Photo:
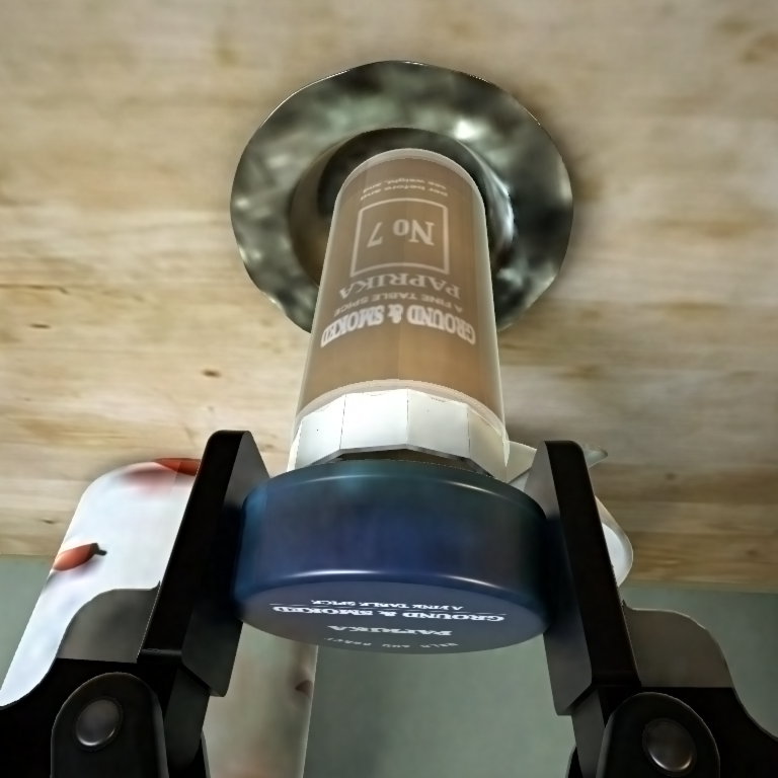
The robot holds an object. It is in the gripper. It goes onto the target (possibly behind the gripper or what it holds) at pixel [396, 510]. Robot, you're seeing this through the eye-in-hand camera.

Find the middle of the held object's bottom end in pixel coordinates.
(393, 527)
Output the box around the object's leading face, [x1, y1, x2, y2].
[242, 458, 547, 572]
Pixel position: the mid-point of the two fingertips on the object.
(396, 448)
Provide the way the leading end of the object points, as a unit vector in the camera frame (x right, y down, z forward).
[0.05, -0.83, 0.55]
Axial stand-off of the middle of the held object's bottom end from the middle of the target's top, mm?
10.4 mm
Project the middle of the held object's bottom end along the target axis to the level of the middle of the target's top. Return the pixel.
(395, 475)
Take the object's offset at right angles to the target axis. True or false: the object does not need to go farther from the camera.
False
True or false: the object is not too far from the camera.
True
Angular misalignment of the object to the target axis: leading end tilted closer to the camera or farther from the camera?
closer
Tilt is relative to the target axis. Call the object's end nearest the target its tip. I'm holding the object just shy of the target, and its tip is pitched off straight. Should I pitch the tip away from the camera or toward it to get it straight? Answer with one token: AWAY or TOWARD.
AWAY
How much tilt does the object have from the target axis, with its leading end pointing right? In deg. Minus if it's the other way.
0
